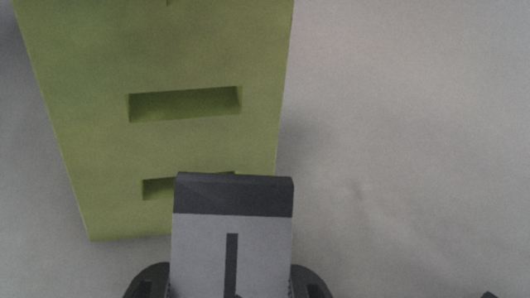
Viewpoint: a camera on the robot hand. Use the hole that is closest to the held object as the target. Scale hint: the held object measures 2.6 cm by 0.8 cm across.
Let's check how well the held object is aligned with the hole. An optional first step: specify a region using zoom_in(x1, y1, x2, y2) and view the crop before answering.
zoom_in(40, 8, 330, 298)
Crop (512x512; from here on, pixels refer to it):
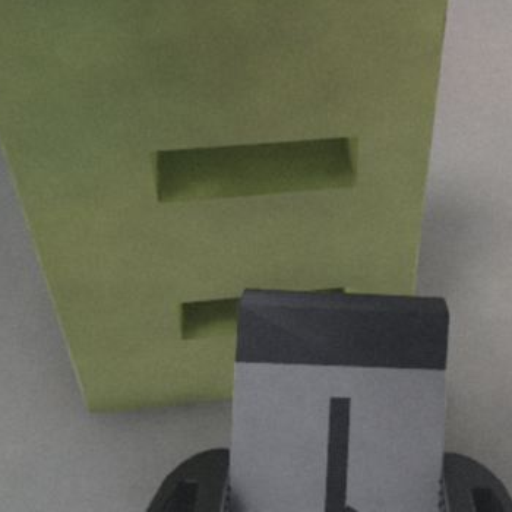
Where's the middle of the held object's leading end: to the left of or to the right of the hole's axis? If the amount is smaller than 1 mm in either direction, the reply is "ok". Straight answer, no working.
right
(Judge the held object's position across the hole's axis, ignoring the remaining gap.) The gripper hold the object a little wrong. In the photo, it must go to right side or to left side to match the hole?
Left side
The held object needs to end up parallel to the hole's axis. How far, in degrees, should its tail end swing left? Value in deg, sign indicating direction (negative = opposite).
-11
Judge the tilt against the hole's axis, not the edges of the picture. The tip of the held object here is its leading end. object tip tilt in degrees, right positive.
11
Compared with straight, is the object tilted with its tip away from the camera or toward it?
It's tilted with its tip toward the camera.
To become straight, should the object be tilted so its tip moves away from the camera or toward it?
It should be tilted so its tip moves away from the camera.
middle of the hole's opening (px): [257, 170]
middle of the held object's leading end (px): [344, 292]
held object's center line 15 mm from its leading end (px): [338, 411]
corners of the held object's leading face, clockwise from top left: [239, 288], [243, 288], [441, 296], [449, 297]
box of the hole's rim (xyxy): [149, 136, 358, 203]
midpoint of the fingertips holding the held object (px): [334, 483]
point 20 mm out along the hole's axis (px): [269, 282]
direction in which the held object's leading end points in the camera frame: [0.04, -1.00, 0.04]
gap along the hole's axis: 22.9 mm
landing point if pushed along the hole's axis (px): [322, 164]
